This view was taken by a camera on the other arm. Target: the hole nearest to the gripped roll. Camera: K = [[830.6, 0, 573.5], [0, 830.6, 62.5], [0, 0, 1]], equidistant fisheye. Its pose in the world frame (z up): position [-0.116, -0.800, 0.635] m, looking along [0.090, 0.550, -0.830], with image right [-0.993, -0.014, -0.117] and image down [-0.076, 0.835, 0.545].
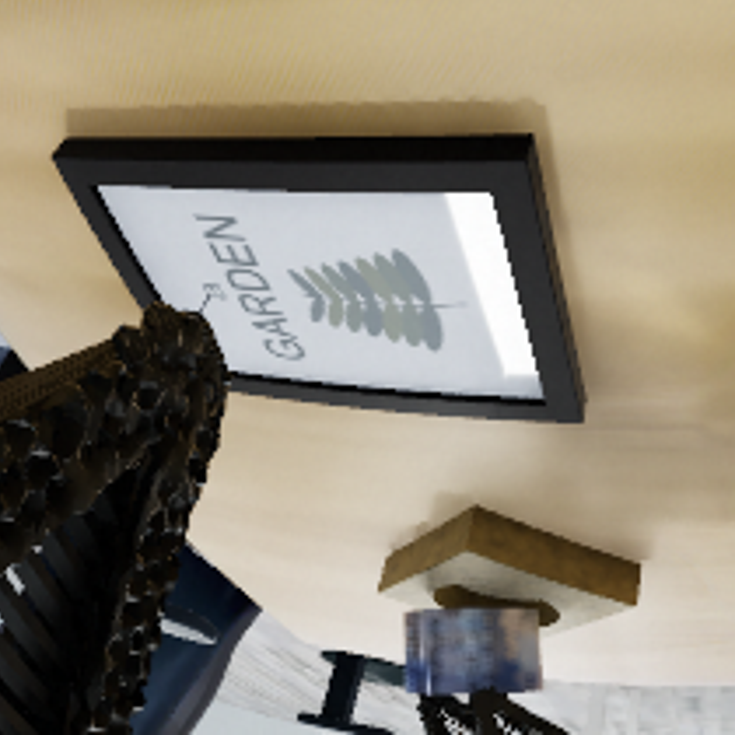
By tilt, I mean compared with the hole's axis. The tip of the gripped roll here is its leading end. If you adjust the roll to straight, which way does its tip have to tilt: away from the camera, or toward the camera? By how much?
Away from the camera, 13 degrees

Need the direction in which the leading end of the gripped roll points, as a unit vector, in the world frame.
[0.19, -0.25, -0.95]

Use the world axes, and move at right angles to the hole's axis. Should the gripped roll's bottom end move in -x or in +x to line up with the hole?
-x

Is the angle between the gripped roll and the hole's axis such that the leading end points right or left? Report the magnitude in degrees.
Left, 13°

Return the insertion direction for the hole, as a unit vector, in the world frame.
[0.00, 0.00, -1.00]

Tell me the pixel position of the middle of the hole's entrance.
(495, 608)

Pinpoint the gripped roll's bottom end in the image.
(470, 613)

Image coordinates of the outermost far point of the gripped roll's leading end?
(467, 617)

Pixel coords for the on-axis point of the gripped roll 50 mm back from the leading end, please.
(474, 688)

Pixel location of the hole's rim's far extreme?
(491, 625)

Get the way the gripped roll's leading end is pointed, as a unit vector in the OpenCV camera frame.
[-0.08, -0.74, 0.67]

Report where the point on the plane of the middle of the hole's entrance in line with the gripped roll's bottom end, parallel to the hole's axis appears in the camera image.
(474, 593)

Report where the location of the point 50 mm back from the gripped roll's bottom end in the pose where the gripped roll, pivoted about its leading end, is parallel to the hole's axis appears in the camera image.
(456, 685)
